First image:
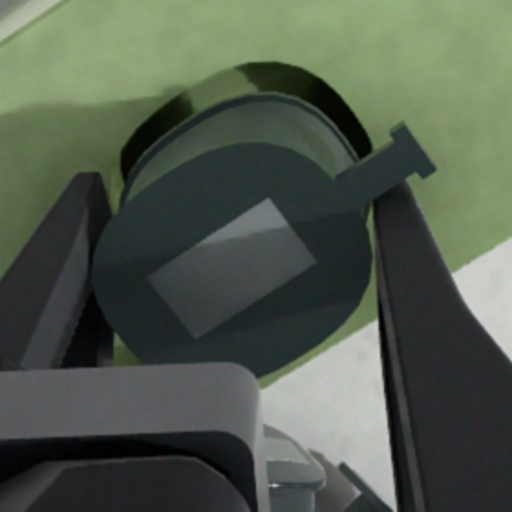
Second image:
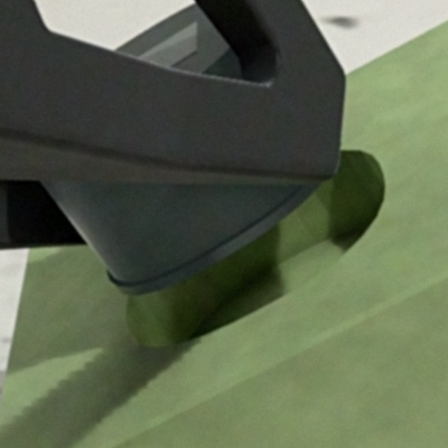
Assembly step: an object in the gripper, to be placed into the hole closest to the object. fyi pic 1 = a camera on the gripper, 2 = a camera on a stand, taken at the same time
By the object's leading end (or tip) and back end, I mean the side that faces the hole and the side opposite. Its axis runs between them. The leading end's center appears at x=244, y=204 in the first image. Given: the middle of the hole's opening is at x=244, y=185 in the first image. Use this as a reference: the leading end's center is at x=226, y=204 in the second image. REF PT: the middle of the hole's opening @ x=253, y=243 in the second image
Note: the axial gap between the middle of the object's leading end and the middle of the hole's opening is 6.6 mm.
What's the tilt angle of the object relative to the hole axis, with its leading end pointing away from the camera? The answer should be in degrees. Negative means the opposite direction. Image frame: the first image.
-1
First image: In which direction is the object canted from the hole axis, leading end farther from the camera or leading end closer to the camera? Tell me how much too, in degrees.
1 degree closer
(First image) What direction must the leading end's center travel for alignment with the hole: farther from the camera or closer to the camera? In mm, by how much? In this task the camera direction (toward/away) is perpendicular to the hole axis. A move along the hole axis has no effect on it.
0.1 mm closer
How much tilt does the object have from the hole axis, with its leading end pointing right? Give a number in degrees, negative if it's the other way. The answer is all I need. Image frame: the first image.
3
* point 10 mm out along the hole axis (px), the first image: x=243, y=213
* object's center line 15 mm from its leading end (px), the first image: x=235, y=250
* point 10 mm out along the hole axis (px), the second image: x=212, y=182
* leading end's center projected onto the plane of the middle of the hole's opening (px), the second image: x=253, y=244
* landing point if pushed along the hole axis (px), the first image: x=245, y=186
